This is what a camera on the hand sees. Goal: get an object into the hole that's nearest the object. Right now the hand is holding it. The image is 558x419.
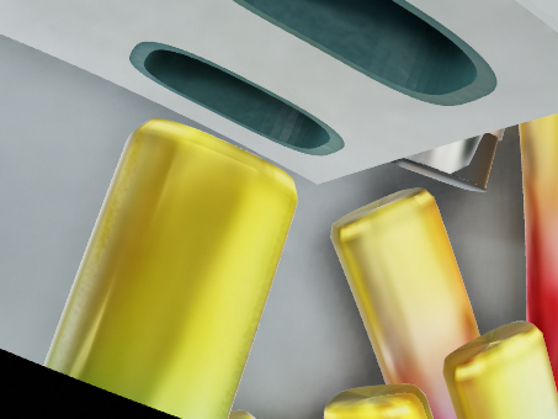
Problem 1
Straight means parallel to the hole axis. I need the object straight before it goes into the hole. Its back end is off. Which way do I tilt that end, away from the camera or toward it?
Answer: Away from the camera.
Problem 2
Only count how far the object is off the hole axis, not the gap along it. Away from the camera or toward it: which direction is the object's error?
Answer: Toward the camera.
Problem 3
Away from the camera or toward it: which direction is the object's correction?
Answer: Away from the camera.
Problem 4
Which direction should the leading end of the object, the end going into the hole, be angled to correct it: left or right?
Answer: right
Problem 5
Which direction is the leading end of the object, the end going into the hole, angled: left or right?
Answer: left
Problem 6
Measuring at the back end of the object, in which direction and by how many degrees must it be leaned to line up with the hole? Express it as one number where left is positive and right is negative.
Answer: +4°
